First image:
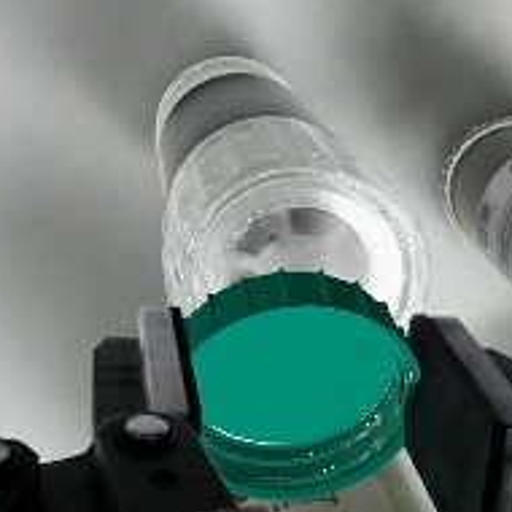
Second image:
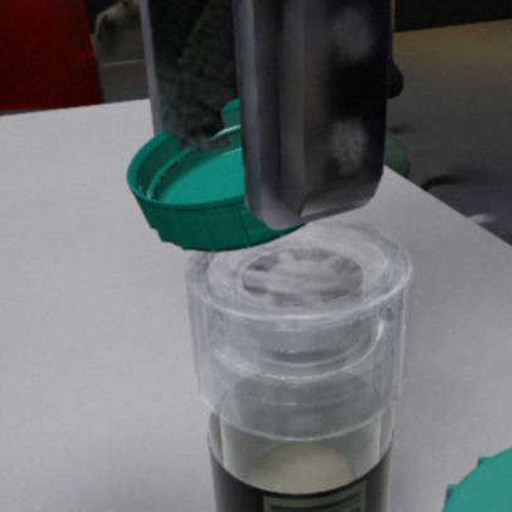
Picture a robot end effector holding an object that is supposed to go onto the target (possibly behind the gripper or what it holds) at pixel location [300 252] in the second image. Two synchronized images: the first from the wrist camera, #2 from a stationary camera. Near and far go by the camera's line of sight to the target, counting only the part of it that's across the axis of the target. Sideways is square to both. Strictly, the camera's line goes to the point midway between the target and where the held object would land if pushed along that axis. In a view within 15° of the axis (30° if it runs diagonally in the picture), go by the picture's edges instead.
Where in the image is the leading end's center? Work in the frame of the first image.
(283, 360)
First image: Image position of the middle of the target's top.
(301, 285)
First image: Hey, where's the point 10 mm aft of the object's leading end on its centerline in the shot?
(292, 402)
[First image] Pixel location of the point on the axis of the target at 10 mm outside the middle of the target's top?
(311, 307)
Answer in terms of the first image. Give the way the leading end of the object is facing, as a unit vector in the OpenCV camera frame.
[0.02, -0.52, 0.86]
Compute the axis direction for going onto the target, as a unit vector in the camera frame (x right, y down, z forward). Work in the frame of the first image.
[0.02, -0.27, 0.96]
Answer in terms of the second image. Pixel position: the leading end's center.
(251, 195)
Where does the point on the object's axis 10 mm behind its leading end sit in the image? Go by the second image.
(236, 150)
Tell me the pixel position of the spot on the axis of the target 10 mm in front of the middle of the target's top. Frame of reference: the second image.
(299, 208)
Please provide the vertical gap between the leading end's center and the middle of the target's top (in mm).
13 mm
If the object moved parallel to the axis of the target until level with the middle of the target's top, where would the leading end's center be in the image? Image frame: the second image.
(254, 254)
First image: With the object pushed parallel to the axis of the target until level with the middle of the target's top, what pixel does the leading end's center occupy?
(272, 328)
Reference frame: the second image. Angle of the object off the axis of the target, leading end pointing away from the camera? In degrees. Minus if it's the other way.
+7
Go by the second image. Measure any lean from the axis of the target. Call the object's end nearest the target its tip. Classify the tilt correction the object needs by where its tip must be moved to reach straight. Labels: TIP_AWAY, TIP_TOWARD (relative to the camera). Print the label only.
TIP_TOWARD
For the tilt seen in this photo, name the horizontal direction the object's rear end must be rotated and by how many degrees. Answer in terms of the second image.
Right, 13°
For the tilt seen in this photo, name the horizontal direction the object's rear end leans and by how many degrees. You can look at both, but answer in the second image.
Left, 13°
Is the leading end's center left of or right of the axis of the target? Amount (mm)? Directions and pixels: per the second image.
left, 9 mm
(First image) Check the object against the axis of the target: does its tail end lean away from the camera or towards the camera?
away
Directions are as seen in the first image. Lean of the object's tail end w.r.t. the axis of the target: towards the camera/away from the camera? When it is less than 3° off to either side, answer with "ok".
away
